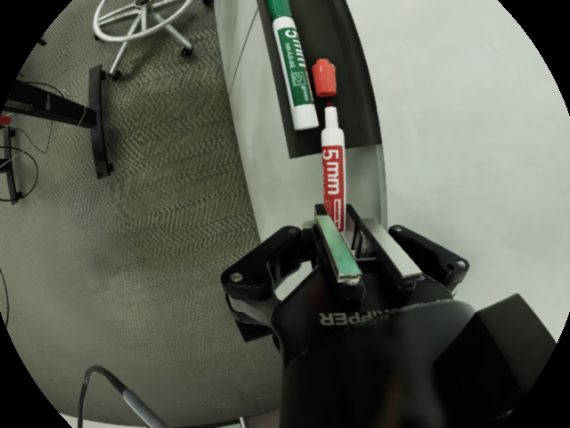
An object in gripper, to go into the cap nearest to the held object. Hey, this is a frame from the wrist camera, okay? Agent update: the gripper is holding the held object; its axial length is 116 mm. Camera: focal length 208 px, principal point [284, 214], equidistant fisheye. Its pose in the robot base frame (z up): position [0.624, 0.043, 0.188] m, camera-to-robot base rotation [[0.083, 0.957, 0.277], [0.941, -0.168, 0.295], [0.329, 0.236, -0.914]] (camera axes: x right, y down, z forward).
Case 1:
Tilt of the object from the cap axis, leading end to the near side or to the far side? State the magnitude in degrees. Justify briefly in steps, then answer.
If it were straight, the object would be seen about 77° from end-on
It's seen about 74° from end-on
Its rear end leans 77 - 74 = 3° to the near side, so its leading end points to the far side
Answer: 3° to the far side
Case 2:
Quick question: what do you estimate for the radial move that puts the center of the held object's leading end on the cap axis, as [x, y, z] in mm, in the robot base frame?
[0.0, -0.9, -2.7]
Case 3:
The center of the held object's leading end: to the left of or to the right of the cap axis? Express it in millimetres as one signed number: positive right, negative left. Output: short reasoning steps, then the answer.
Leading end at [329, 101], cap at [326, 94]
Gap along the axis ≈ 6.8 mm
Pushed straight in, it lands at [329, 93]
Its miss has a component of 2.8 px right
Scale that way ≈ 1.3 px/mm
Offset = 2.8 / 1.3 = 2.2 mm
Answer: 2.2
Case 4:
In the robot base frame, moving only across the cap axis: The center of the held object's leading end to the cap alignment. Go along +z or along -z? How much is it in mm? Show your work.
Move right ≈ -2.2 mm, along [0.01, 0.85, 0.53]
Move to the far side ≈ 1.8 mm, along [-0.01, 0.53, -0.85]
z: -2.2 × 0.53 + 1.8 × -0.85 = -2.7 mm
Answer: 2.7 mm -z
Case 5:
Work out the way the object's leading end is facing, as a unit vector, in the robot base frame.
[-1.00, 0.03, -0.02]
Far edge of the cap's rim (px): [326, 96]
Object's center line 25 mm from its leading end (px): [332, 133]
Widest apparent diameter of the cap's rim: 17 px
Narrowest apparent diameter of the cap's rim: 4 px
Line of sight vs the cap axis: 75°
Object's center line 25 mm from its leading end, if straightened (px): [332, 133]
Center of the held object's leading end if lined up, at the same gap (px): [327, 102]
